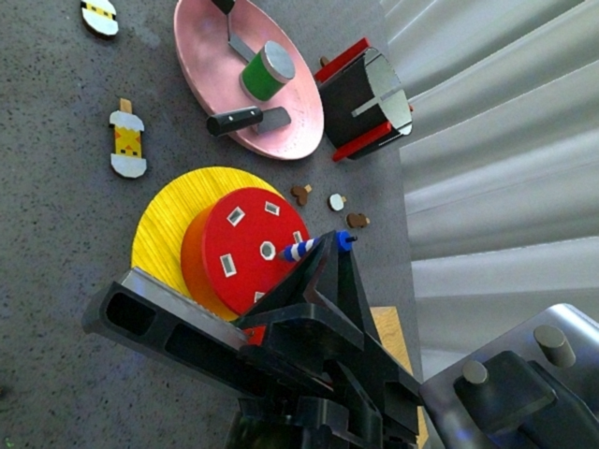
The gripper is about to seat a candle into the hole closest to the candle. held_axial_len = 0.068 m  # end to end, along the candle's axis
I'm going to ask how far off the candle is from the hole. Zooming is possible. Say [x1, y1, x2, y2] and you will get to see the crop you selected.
[230, 210, 330, 310]
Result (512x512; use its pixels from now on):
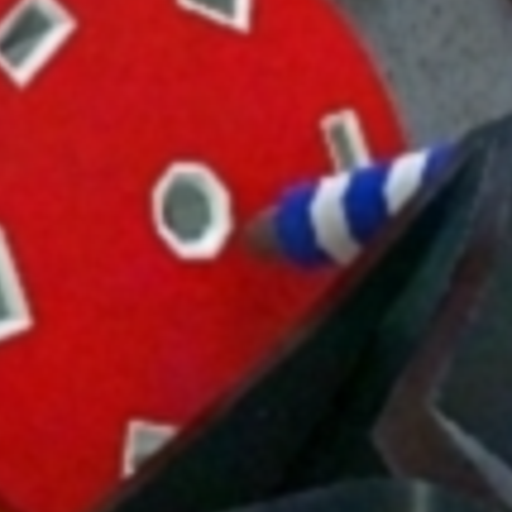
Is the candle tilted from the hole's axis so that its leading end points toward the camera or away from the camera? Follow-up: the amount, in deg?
0 degrees
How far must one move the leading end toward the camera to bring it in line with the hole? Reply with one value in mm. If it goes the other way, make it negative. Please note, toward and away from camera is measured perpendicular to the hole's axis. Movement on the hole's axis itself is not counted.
3
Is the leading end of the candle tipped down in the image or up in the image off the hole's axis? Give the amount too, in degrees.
0 degrees
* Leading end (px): (255, 241)
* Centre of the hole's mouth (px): (193, 210)
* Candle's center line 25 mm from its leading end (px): (375, 211)
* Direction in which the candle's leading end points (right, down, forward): [-0.70, 0.24, 0.68]
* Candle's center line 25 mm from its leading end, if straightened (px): (374, 210)
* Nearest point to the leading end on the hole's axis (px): (230, 200)
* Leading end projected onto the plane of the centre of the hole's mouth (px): (218, 250)
